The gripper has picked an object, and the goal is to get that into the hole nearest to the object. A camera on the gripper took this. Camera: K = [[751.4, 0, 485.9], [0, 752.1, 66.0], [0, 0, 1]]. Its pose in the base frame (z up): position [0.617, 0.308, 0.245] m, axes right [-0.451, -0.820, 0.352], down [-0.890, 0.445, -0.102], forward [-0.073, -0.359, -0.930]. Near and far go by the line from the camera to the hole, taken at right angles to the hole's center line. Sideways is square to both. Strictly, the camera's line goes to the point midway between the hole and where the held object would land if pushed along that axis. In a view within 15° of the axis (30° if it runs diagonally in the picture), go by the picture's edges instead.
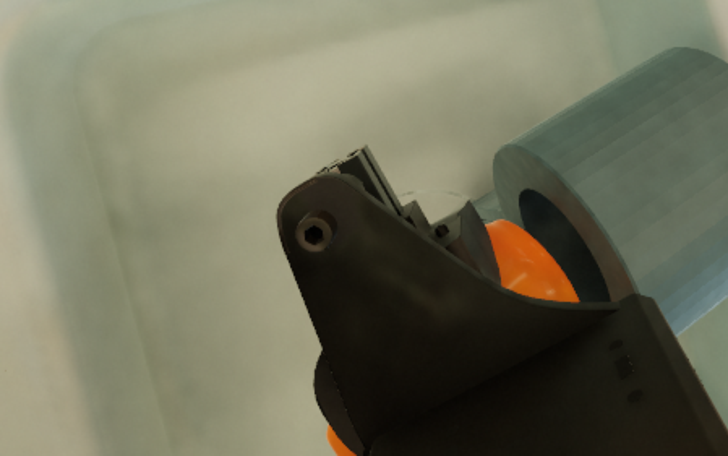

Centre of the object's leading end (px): (539, 268)
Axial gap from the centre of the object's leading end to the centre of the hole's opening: 6.0 mm

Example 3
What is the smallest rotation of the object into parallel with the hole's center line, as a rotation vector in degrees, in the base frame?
[-4, 0, -6]
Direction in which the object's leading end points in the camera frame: [0.74, -0.52, 0.42]
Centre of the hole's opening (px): (562, 254)

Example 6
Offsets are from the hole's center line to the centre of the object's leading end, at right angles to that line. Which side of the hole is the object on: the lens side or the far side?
the far side

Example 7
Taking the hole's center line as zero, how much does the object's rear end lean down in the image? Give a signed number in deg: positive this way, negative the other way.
7

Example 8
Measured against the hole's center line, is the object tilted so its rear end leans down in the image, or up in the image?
Down
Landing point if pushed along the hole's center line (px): (559, 254)
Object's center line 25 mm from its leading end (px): (458, 340)

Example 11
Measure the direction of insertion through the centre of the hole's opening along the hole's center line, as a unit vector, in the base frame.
[0.00, -1.00, 0.00]
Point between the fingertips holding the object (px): (477, 310)
